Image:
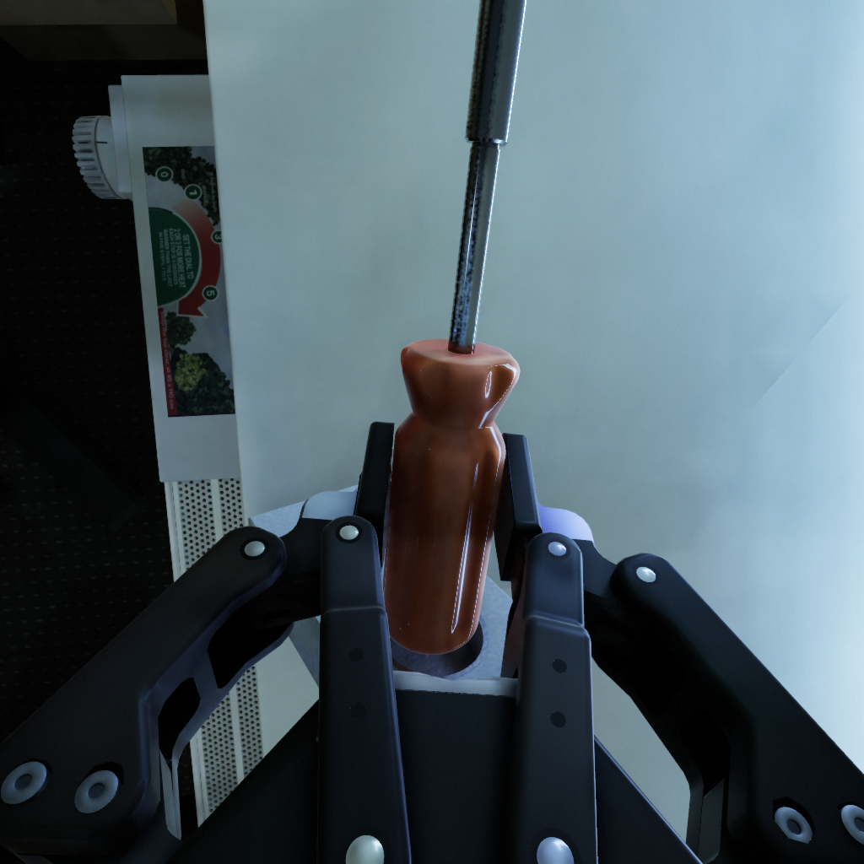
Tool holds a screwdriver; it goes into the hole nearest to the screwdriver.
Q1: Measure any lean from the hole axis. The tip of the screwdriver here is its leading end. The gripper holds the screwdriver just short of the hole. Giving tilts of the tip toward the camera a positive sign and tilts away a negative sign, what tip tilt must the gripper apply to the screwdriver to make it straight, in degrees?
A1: -6°
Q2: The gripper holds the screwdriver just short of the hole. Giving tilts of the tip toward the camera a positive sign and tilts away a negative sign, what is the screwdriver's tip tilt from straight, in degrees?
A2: +6°
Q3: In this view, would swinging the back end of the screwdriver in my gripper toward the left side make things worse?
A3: Yes
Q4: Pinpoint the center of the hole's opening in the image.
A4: [432, 630]
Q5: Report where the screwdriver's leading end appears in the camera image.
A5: [427, 624]
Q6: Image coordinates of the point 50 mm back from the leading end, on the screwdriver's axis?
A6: [444, 482]
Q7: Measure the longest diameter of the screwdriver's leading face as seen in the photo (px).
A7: 89 px
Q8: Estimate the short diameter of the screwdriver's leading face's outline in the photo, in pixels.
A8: 63 px
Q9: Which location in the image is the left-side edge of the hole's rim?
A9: [382, 621]
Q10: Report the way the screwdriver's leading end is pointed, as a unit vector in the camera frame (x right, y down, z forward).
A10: [-0.10, 0.92, 0.38]
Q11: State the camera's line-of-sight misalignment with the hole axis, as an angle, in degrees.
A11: 41°
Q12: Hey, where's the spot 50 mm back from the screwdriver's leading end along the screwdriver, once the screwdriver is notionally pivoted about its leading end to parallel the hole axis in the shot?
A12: [448, 493]
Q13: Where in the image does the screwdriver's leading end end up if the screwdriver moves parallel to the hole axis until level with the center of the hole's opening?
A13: [426, 630]
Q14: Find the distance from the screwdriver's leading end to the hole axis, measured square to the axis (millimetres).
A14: 2 mm
